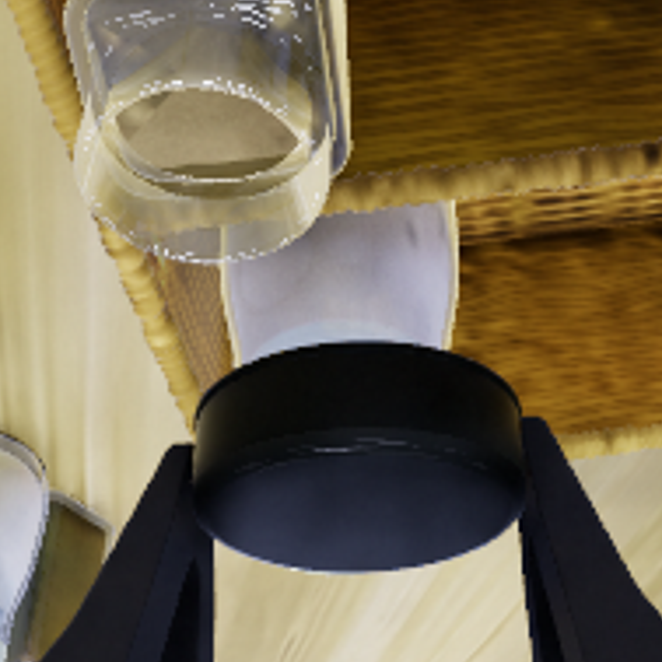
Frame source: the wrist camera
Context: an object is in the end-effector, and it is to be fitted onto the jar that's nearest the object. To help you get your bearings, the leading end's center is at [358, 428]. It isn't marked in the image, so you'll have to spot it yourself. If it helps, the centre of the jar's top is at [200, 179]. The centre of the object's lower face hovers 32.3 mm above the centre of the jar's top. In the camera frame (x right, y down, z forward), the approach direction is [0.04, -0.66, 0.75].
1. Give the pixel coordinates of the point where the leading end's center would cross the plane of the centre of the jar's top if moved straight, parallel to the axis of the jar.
[353, 253]

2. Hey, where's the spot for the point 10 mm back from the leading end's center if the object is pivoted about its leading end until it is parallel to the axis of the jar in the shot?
[359, 492]

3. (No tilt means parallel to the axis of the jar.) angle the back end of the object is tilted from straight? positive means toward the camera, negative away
-6°

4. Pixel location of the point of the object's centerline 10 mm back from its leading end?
[359, 496]

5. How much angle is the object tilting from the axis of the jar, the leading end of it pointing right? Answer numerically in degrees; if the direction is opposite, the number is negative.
0

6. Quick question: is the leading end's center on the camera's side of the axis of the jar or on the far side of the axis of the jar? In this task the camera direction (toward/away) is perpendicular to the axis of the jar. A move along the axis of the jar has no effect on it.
Far side

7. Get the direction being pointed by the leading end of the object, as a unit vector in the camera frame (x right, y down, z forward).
[0.03, -0.73, 0.68]

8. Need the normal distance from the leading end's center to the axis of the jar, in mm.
27
